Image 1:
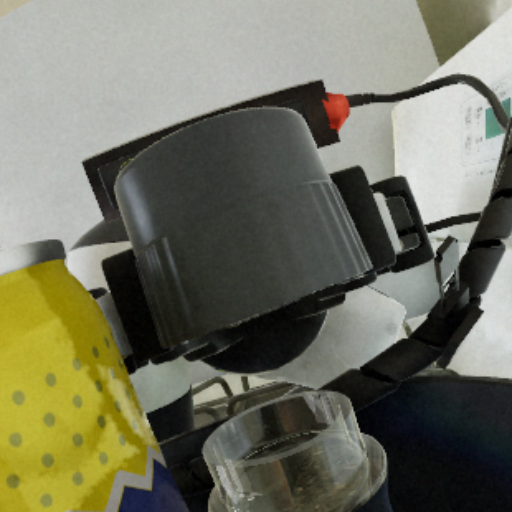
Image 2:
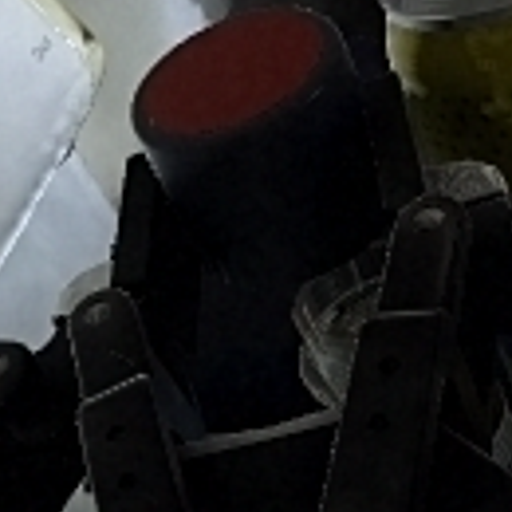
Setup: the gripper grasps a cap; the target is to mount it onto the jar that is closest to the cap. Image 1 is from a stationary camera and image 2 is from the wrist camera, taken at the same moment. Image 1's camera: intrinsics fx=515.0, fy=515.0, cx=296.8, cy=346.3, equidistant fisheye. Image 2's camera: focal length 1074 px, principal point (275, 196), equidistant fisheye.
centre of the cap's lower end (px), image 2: (295, 205)

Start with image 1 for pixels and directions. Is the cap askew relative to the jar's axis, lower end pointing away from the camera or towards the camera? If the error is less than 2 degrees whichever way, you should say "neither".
towards

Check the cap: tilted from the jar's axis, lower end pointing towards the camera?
yes

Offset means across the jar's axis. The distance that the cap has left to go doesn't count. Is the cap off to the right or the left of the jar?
It's off to the right.
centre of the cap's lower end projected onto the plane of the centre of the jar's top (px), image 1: (303, 415)
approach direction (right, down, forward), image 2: [0.38, 0.79, 0.48]
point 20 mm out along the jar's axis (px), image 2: (332, 213)
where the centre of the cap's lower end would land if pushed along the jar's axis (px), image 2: (339, 296)
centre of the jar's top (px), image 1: (275, 424)

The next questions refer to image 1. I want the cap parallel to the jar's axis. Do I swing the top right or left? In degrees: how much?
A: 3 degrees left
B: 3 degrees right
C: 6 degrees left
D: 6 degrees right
B

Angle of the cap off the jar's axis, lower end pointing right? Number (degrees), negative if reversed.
3
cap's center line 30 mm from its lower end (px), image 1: (214, 168)
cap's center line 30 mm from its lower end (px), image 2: (239, 85)
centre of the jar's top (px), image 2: (367, 289)
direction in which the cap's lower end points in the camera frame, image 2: [0.35, 0.71, 0.61]
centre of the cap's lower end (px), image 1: (267, 307)
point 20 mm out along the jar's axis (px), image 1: (244, 336)
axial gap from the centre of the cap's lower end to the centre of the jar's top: 24.1 mm
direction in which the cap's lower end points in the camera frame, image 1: [0.36, 0.93, 0.11]
